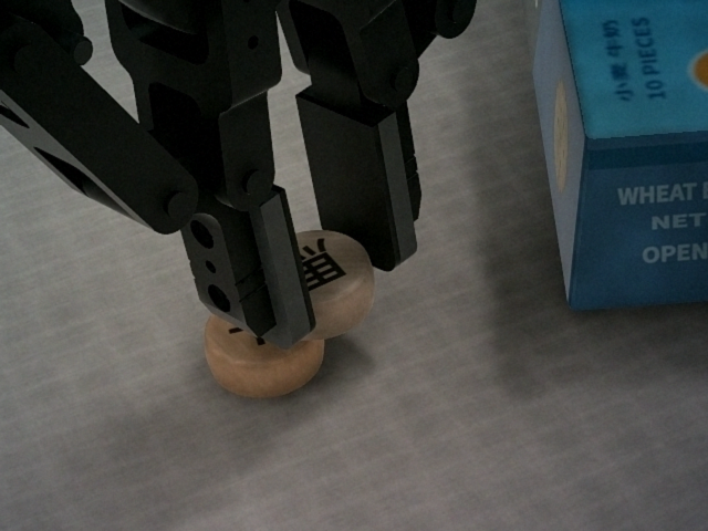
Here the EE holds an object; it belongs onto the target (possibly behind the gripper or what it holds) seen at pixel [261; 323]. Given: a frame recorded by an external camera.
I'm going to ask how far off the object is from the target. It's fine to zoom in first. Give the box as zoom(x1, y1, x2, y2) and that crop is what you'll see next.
zoom(130, 101, 560, 531)
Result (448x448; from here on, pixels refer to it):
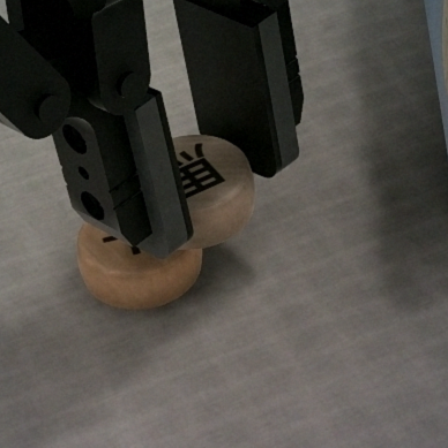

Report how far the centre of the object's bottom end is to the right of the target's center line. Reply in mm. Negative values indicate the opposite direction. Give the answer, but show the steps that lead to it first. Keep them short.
Leading end at x=194, y=211, target at x=136, y=232
Gap along the axis ≈ 3.0 mm
Pushed straight on, it lands at x=196, y=222
Its miss has a component of 60.8 px right
Scale that way ≈ 4.97 px/mm
Offset = 60.8 / 4.97 = 12.2 mm
Answer: 12.2

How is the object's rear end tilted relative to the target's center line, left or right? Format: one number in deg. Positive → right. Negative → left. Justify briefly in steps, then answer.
Leading end at x=194, y=211
10 mm back along its center line: x=188, y=173
If it were straight, that would be at x=189, y=173
The difference has a component of 0.6 px left
At about 5.06 px/mm, that's 0.6 / 5.06 = 0.1 mm
Its rear end leans asin(0.1 / 10) = 1° that way, so its leading end points right
Answer: -1

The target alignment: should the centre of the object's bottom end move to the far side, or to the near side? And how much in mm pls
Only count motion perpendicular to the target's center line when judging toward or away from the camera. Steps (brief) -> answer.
Leading end at x=194, y=211, target at x=136, y=232
Gap along the axis ≈ 3.0 mm
Pushed straight on, it lands at x=196, y=222
Its miss has a component of 0.6 px to the far side
Scale that way ≈ 3.28 px/mm
Offset = 0.6 / 3.28 = 0.2 mm
Answer: near side, 0.2 mm

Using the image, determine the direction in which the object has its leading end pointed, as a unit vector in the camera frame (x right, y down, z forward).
[0.11, 0.76, 0.64]
